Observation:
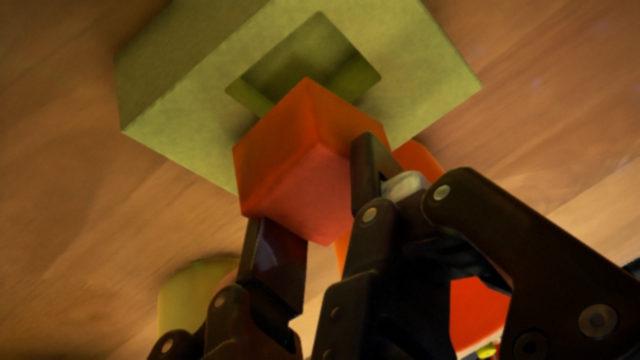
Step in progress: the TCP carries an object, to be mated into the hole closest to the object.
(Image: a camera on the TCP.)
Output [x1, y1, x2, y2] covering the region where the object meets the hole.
[100, 0, 460, 360]
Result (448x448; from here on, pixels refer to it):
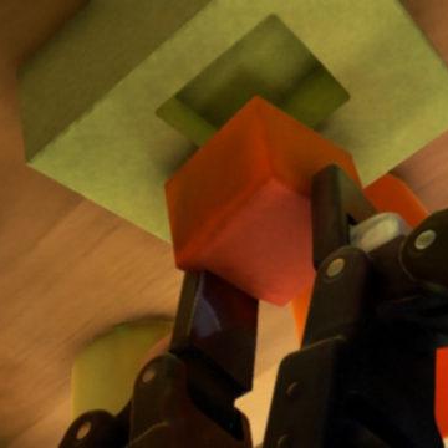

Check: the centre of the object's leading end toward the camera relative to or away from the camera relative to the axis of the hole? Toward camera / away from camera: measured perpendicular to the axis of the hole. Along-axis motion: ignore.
away

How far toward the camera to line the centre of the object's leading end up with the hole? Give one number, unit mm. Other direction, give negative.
16.5

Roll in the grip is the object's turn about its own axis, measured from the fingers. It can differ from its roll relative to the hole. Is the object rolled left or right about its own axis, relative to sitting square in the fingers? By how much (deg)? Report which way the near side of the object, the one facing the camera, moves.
left, 10 degrees

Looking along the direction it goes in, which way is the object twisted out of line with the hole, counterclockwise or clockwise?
It's twisted 10° counterclockwise out of line.

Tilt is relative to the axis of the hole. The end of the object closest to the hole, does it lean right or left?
It leans right.

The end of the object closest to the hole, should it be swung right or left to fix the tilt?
It should be swung left.

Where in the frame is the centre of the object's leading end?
(259, 168)

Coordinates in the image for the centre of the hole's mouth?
(257, 104)

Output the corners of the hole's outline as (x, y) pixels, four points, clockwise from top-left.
(151, 112), (272, 11), (355, 96), (245, 180)

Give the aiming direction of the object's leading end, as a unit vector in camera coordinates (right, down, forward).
[-0.18, -0.77, 0.62]

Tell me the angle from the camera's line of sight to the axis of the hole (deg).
43 degrees

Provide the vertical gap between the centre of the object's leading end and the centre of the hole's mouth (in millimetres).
5.1 mm

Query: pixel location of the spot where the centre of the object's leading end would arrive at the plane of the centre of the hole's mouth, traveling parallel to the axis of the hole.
(254, 155)
